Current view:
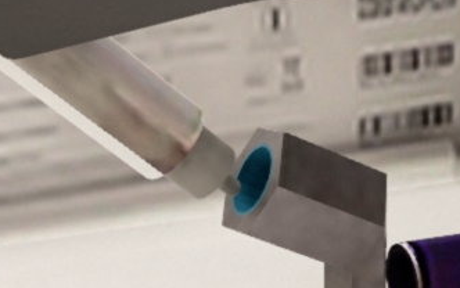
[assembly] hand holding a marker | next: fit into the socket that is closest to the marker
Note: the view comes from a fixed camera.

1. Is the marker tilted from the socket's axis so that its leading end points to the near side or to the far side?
far side
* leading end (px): [238, 192]
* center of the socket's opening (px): [252, 179]
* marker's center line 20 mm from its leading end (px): [139, 116]
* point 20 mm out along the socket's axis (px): [133, 133]
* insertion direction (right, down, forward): [0.80, 0.34, 0.50]
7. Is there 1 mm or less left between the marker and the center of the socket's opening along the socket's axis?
yes
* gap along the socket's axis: 0.6 mm
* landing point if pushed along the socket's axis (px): [241, 193]
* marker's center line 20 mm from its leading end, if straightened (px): [119, 147]
